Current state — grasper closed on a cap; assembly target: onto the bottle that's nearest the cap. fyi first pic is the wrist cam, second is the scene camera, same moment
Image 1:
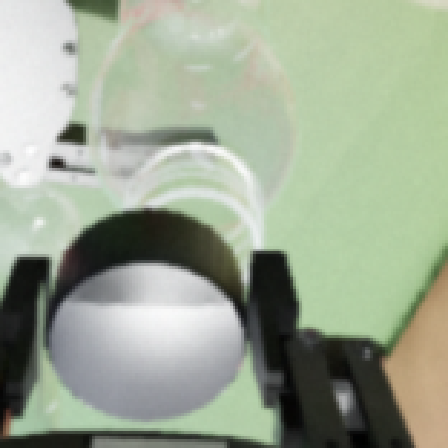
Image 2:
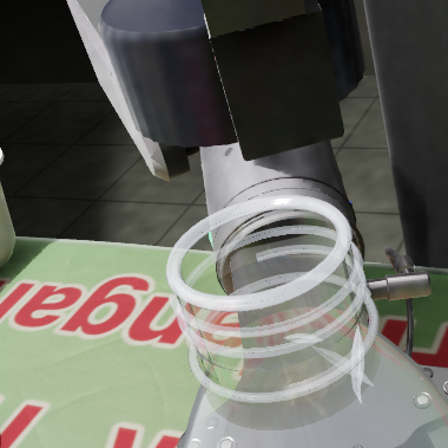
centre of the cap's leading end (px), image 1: (149, 289)
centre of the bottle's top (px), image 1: (194, 251)
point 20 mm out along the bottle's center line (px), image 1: (195, 302)
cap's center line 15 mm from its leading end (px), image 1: (147, 336)
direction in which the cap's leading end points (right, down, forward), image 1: [-0.03, -0.37, 0.93]
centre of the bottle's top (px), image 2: (256, 243)
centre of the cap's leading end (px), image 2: (248, 87)
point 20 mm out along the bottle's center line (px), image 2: (226, 141)
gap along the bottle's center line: 23.9 mm
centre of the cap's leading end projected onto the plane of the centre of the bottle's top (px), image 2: (280, 207)
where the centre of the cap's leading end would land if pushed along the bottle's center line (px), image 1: (153, 228)
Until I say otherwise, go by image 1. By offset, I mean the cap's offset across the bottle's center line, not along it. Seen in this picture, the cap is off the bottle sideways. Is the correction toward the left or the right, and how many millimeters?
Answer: Toward the right, 9.9 mm
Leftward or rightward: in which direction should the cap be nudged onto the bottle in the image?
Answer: Rightward
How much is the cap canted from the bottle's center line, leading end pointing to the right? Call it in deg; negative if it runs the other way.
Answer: 0
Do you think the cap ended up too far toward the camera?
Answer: Yes
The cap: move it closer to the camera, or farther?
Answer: Farther
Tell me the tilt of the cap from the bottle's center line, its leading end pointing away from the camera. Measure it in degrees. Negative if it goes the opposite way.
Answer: -1
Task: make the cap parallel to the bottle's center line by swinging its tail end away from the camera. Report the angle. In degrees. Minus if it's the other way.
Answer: -1
